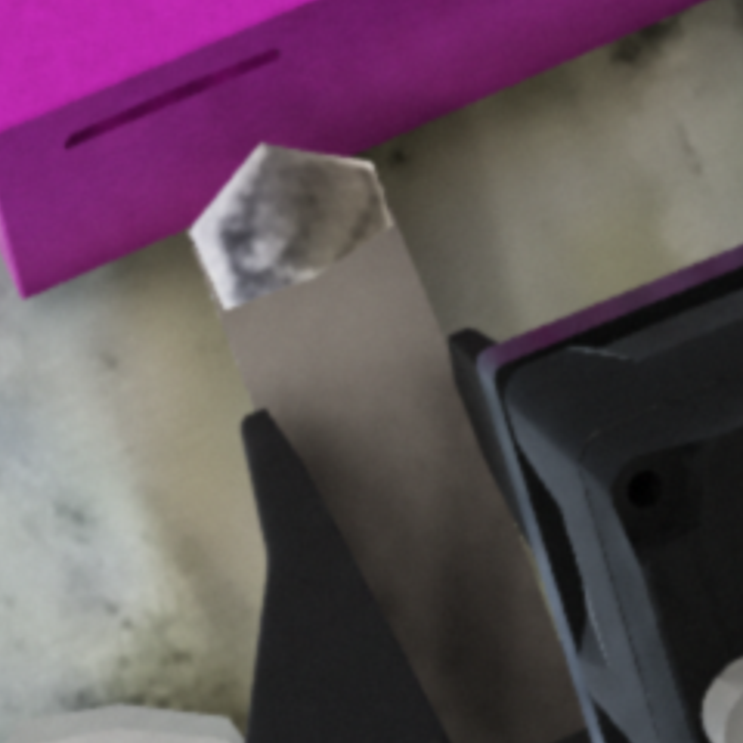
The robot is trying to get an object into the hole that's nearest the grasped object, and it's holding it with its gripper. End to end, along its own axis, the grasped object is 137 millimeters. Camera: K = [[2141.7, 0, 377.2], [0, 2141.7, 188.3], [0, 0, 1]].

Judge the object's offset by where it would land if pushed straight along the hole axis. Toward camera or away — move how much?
14.7 mm toward the camera.
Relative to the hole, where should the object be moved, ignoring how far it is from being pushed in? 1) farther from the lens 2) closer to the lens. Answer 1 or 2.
2
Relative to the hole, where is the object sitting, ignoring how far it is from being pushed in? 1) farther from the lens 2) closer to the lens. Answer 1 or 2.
1
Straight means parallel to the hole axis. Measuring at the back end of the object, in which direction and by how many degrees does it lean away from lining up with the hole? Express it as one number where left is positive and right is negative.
+4°
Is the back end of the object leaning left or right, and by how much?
Left, 4°
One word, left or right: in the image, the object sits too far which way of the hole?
right
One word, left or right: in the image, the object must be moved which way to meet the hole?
left
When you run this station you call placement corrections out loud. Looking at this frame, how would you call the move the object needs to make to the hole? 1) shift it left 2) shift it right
1
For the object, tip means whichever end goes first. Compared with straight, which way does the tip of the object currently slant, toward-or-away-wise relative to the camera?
Toward the camera
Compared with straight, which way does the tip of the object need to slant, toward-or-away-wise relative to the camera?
Away from the camera
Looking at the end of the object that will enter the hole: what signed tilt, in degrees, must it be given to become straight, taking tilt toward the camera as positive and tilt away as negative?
-13°
